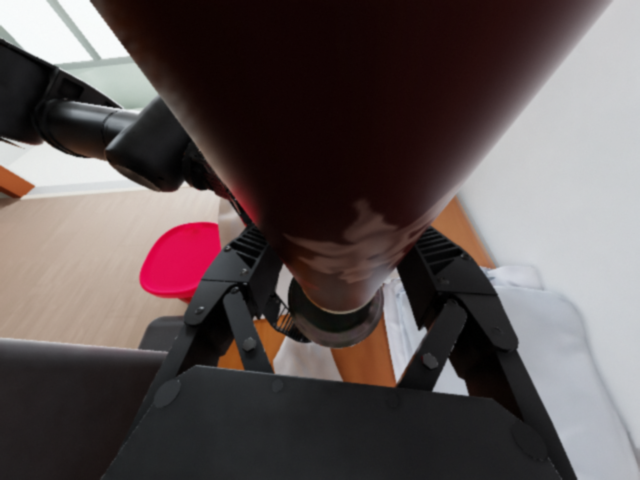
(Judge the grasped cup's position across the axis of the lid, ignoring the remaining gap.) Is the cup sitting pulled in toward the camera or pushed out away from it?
Pushed out away from the camera, 8 mm.

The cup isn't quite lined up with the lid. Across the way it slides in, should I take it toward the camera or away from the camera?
toward

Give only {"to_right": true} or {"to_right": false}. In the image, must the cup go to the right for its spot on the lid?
{"to_right": false}
